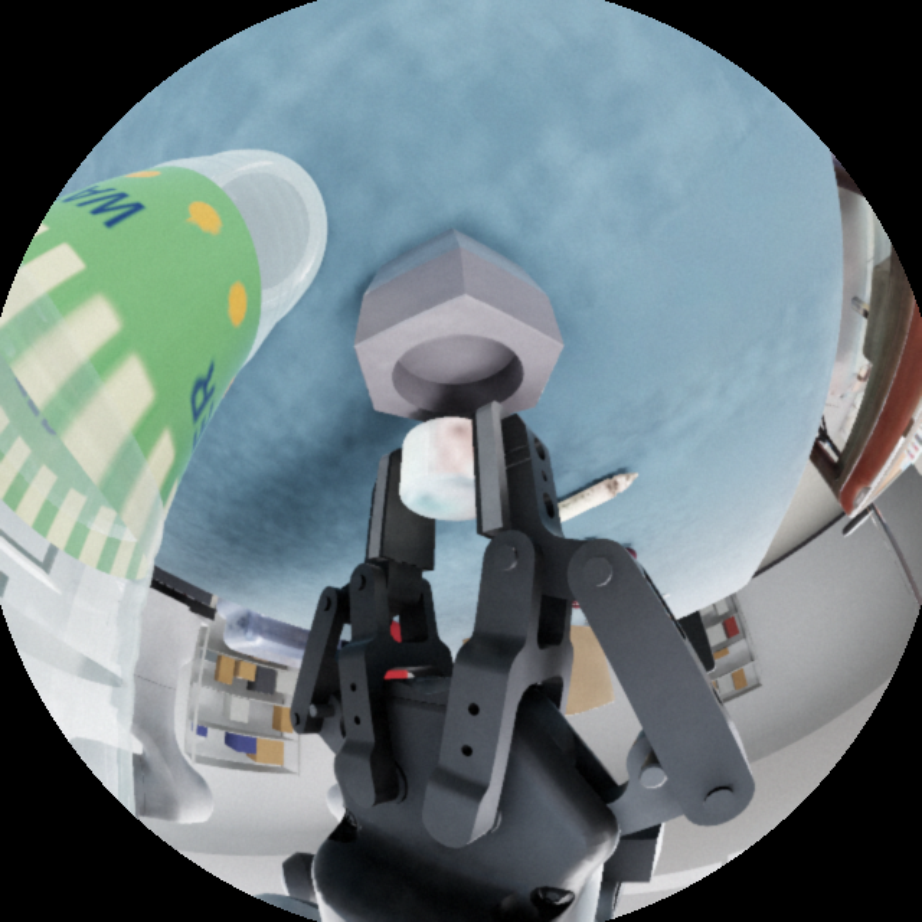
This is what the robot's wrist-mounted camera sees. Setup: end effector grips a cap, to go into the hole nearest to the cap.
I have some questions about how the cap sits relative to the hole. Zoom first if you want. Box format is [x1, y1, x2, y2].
[370, 250, 690, 570]
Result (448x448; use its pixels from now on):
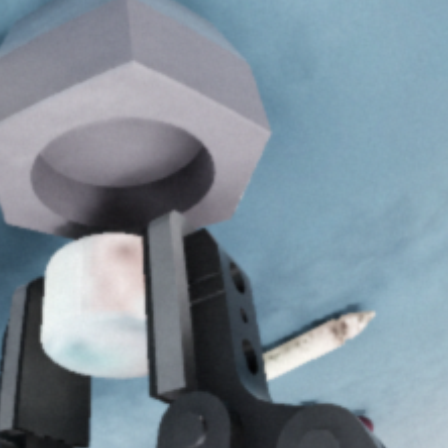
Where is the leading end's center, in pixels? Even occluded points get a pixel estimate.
[116, 274]
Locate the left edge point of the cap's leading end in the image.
[47, 275]
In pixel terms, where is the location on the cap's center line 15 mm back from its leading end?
[114, 332]
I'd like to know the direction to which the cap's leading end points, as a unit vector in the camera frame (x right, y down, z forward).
[0.01, -0.84, 0.54]
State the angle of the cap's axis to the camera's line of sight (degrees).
55°
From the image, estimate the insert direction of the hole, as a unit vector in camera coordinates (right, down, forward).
[-0.05, -0.93, 0.37]
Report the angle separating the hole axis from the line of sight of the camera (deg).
54°
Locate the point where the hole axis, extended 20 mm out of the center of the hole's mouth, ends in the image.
[129, 275]
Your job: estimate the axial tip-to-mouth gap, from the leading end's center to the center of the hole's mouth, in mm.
9 mm
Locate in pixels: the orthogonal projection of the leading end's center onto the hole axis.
[125, 220]
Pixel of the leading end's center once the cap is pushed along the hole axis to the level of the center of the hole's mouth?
[114, 240]
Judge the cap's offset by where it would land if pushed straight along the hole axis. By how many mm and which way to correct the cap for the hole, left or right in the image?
3 mm right
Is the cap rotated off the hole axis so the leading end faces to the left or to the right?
Right
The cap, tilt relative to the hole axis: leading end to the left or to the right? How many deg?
Right, 3°
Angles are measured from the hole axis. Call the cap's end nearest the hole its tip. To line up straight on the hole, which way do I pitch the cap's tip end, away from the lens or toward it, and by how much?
Toward the lens, 10°
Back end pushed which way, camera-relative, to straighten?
Away from the camera.
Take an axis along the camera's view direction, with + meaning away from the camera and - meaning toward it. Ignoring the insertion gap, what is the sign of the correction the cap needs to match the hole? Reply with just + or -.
-
